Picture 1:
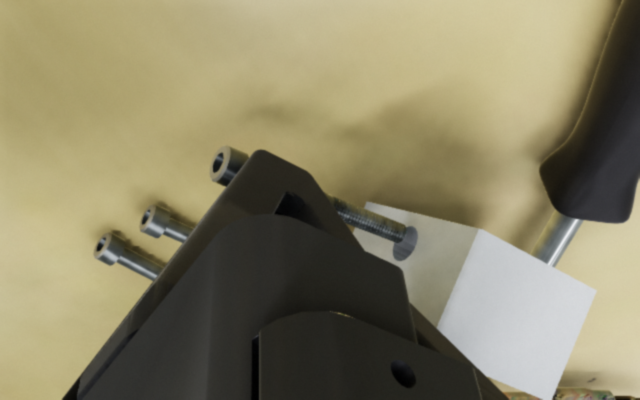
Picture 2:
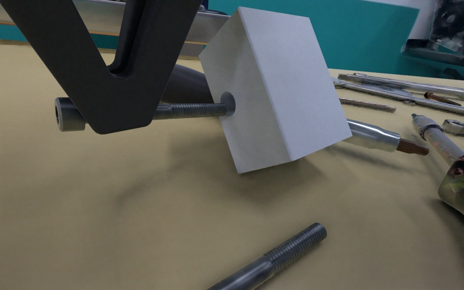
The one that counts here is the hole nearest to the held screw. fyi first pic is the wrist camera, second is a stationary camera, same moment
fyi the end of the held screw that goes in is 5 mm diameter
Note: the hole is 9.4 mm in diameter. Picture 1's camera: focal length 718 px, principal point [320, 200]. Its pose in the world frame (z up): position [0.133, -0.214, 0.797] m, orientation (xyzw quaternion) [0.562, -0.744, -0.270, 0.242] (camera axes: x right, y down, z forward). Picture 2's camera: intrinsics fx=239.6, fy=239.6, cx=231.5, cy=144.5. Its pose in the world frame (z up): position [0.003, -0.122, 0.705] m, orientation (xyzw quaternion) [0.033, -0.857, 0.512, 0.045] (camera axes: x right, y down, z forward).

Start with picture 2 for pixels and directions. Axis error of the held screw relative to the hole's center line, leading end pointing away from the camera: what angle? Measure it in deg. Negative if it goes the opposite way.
3
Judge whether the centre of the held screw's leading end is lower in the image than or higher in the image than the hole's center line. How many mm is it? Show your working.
Leading end at [223, 109], hole at [227, 104]
Gap along the axis ≈ 1.3 mm
Pushed straight in, it lands at [226, 109]
Its miss has a component of 4.9 px down in the image
Scale that way ≈ 2.66 px/mm
Offset = 4.9 / 2.66 = 1.8 mm
=> lower, 1.8 mm
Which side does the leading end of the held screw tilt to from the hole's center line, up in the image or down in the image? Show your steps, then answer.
Leading end at [223, 109]
50 mm back along its center line: [65, 114]
If it were straight, that would be at [68, 136]
The difference has a component of 21.6 px up in the image
At about 4.09 px/mm, that's 21.6 / 4.09 = 5.3 mm
Its tail end leans asin(5.3 / 50) = 6° that way, so its leading end points down in the image
=> down
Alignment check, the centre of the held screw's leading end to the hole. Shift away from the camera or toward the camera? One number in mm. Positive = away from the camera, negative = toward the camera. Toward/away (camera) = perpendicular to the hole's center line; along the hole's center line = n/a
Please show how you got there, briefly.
Picture 2: leading end at [223, 109], hole at [227, 104]
Picture 1: leading end at [401, 233], hole at [405, 243]
Let g be the gap along the axis, d the offset away from picture 2's camera, and s the offset downward in picture 2
s ≈ 1.8 mm
In picture 2 it looks 1.8 mm out along the axis: 0.79 g + 0.61 d - 0.01 s = 1.8
In picture 1 it looks -1.7 mm across the axis (down is positive): -0.98 d - 0.19 s = -1.7
Solving: g = 1.2 mm, d = 1.4 mm
=> -1.4
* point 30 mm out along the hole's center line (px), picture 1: [304, 194]
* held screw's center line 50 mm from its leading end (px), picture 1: [225, 165]
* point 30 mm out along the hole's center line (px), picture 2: [150, 116]
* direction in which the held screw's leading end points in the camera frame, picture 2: [0.75, -0.12, 0.65]
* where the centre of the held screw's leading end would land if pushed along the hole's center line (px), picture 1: [405, 235]
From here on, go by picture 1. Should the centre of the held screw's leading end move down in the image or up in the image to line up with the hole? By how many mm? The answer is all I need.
down, 1.7 mm
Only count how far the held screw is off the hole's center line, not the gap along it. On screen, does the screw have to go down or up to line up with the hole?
Down
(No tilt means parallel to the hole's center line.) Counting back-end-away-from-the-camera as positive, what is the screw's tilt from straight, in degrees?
-5 degrees
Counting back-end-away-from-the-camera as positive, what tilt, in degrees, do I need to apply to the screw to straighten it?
5 degrees
